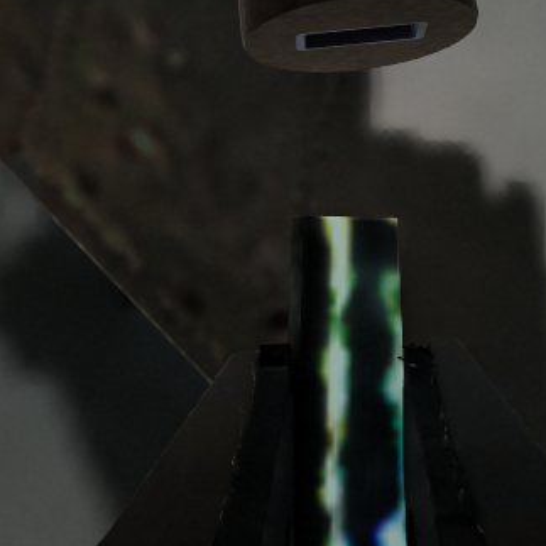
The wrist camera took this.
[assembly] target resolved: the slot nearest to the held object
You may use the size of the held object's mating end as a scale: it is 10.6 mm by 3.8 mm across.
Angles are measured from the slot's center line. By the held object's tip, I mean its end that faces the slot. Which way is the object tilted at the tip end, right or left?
Right
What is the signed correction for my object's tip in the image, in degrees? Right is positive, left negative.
-6.4°
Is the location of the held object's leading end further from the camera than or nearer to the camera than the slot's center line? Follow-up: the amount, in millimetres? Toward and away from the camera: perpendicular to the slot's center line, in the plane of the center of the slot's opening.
Nearer, 0.5 mm
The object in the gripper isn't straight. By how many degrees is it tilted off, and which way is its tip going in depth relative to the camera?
3.1°, tip toward the camera
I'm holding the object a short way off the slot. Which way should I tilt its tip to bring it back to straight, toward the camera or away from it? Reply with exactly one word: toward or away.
away
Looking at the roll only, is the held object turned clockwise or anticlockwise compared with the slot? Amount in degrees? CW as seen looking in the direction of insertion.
Clockwise, 20.4°
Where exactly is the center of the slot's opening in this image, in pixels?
(361, 36)
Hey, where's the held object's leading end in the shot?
(344, 218)
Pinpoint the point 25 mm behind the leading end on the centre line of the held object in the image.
(346, 507)
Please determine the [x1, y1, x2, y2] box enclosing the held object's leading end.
[290, 214, 399, 221]
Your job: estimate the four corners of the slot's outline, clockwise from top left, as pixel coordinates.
(304, 34), (419, 23), (415, 38), (304, 49)
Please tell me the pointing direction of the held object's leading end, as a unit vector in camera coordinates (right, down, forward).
[-0.01, -0.96, 0.29]
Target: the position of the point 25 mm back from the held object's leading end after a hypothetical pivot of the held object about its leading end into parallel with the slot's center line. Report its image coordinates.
(377, 506)
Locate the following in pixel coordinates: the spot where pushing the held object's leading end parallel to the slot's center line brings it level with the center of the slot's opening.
(324, 39)
